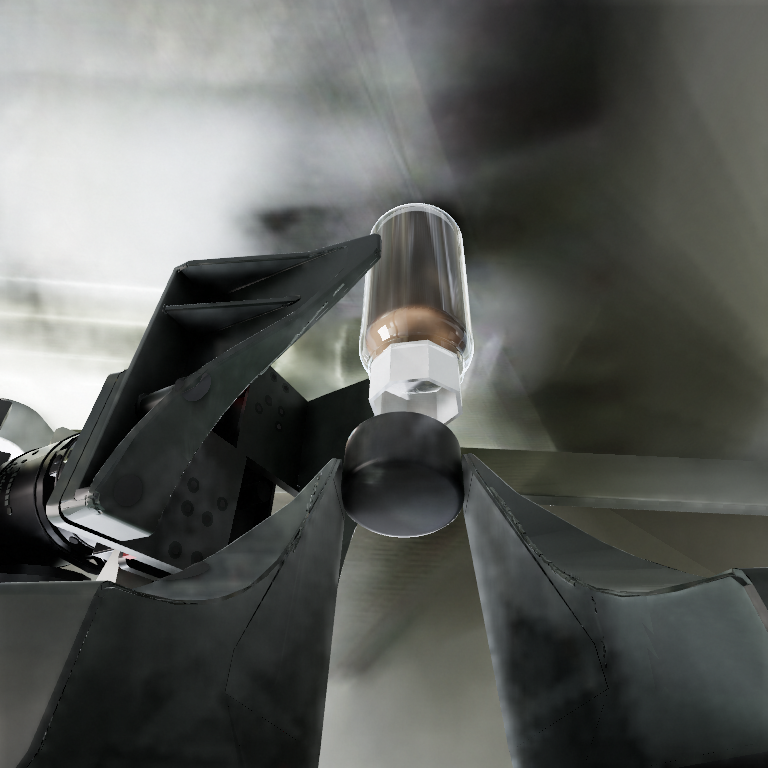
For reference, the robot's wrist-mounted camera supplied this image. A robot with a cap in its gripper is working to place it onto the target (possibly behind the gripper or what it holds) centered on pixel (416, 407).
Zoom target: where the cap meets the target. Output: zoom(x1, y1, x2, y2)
zoom(320, 380, 540, 600)
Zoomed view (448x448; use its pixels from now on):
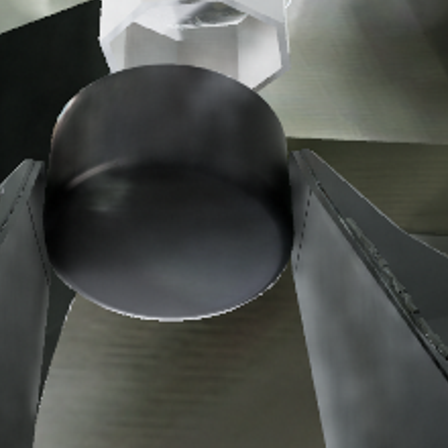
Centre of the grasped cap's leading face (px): (168, 150)
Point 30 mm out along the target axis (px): (198, 229)
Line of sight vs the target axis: 55°
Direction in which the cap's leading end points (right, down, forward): [0.05, -0.61, 0.79]
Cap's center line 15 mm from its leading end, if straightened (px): (167, 239)
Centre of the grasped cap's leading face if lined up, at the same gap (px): (197, 128)
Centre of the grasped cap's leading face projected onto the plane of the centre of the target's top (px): (169, 79)

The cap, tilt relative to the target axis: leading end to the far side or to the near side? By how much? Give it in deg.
Far side, 14°

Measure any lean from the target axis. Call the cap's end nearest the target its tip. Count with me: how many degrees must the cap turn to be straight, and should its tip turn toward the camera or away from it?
14 degrees, toward the camera.

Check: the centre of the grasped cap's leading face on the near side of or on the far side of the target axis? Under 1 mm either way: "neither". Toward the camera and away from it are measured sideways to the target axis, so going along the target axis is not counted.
Far side

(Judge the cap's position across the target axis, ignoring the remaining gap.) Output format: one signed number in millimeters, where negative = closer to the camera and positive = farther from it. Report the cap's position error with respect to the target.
6.7
